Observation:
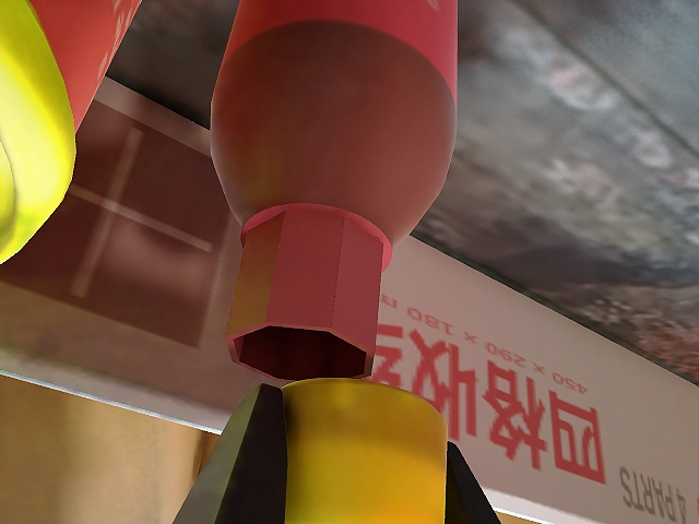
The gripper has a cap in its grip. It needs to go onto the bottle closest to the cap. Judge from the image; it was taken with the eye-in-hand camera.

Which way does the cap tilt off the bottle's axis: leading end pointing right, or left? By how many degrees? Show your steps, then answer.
Leading end at [355, 409]
10 mm back along its center line: [349, 463]
If it were straight, that would be at [350, 463]
The difference has a component of 1.2 px left
At about 5.63 px/mm, that's 1.2 / 5.63 = 0.2 mm
Its back end leans asin(0.2 / 10) = 1° that way, so its leading end points right
Answer: Right, 1 degree

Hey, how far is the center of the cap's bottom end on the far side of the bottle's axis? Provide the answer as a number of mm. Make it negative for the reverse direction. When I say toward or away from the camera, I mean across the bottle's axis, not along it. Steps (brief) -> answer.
Leading end at [355, 409], bottle at [300, 357]
Gap along the axis ≈ 6.7 mm
Pushed straight on, it lands at [358, 375]
Its miss has a component of 11.7 px away from the camera
Scale that way ≈ 2.07 px/mm
Offset = 11.7 / 2.07 = 5.7 mm
Answer: 5.7

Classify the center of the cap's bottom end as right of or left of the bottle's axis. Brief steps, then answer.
Leading end at [355, 409], bottle at [300, 357]
Gap along the axis ≈ 6.7 mm
Pushed straight on, it lands at [358, 375]
Its miss has a component of 59.3 px right
Scale that way ≈ 5.33 px/mm
Offset = 59.3 / 5.33 = 11.1 mm
Answer: Right
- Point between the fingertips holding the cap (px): [361, 421]
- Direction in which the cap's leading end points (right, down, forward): [0.11, -0.84, 0.53]
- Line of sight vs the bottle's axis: 67 degrees
